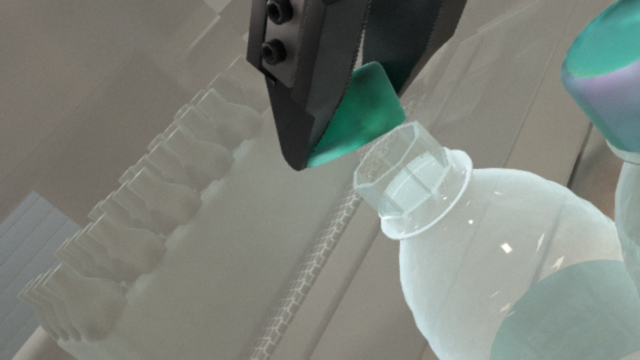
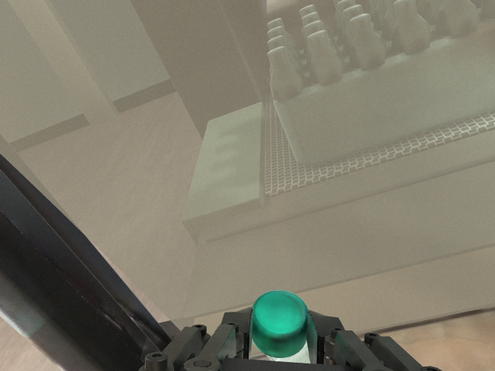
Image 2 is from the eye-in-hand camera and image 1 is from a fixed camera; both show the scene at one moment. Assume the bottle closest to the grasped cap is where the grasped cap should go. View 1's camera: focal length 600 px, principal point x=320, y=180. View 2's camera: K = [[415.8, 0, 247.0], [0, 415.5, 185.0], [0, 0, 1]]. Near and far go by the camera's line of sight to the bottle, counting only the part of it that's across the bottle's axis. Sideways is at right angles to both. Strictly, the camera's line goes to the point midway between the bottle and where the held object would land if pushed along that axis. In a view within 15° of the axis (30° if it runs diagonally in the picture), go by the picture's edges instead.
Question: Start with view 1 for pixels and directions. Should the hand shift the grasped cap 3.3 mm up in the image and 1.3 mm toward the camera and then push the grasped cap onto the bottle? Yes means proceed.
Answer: No. Tilt the grasped cap's top 19° down in the image and 12° toward the camera, pivoting on its leading end. Then make that move, and slide it straight on.
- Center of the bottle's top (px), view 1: x=385, y=154
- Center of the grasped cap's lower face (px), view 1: x=356, y=143
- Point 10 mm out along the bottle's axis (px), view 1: x=360, y=129
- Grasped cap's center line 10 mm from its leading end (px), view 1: x=339, y=110
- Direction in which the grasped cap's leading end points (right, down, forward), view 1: [0.45, 0.89, 0.12]
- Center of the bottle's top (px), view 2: x=286, y=344
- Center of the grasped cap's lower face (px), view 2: x=278, y=332
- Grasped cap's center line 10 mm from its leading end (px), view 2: x=279, y=320
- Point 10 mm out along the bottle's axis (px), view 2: x=280, y=333
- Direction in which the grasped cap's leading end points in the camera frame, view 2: [0.00, 0.80, 0.60]
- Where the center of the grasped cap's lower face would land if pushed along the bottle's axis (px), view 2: x=283, y=340
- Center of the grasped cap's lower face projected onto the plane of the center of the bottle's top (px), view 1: x=375, y=162
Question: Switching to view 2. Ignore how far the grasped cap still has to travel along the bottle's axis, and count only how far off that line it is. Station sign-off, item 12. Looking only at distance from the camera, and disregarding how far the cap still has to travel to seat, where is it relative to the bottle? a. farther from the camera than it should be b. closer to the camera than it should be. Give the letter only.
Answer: a
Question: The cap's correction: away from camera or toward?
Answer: Toward the camera.
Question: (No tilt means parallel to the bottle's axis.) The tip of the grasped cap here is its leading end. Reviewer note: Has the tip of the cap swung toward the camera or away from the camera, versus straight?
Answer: The tip has swung 11° away from the camera.
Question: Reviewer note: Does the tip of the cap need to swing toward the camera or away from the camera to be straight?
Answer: The tip needs to swing 11° toward the camera.
